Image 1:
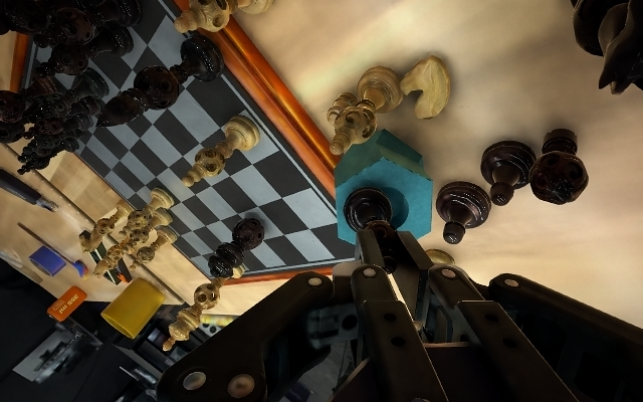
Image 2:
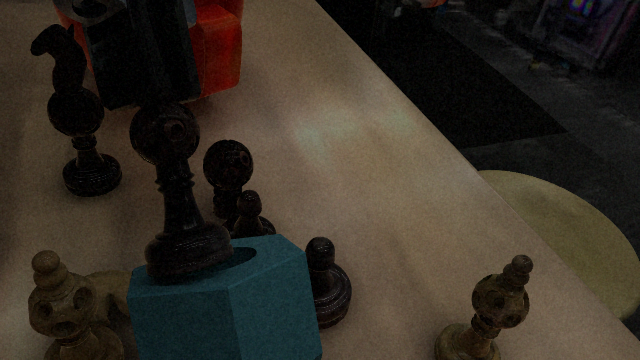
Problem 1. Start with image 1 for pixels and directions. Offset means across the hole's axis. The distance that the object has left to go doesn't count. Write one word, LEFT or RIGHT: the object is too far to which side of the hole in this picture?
LEFT
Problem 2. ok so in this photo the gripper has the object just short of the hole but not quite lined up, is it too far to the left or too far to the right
too far to the left
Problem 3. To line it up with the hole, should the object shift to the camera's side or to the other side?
the other side
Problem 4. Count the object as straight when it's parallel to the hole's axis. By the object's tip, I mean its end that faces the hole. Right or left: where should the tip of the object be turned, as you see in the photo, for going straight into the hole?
right
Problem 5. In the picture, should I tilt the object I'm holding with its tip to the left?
No
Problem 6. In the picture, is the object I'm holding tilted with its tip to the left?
Yes
